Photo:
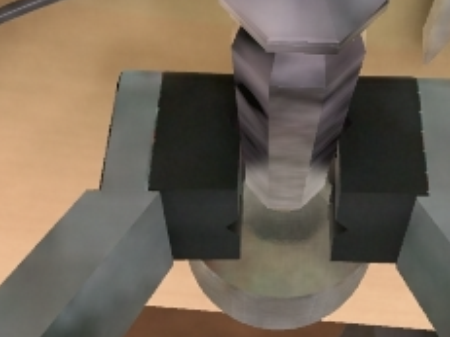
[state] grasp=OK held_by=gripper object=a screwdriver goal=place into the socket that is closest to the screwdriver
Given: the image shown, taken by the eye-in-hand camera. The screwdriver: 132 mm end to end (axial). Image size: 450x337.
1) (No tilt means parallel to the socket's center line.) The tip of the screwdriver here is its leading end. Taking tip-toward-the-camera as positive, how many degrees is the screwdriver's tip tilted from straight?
-8 degrees
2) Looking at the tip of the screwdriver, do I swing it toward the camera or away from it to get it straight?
Toward
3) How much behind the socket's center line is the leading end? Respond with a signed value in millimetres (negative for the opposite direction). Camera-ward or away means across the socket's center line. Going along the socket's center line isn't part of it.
0
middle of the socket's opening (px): [284, 189]
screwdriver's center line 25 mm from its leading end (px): [288, 137]
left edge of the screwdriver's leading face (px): [251, 176]
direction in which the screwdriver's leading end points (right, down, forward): [-0.06, 0.36, 0.93]
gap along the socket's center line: 3 mm
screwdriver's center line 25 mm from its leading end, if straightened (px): [291, 111]
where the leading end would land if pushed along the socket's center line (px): [283, 186]
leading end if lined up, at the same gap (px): [284, 181]
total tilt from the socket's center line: 8°
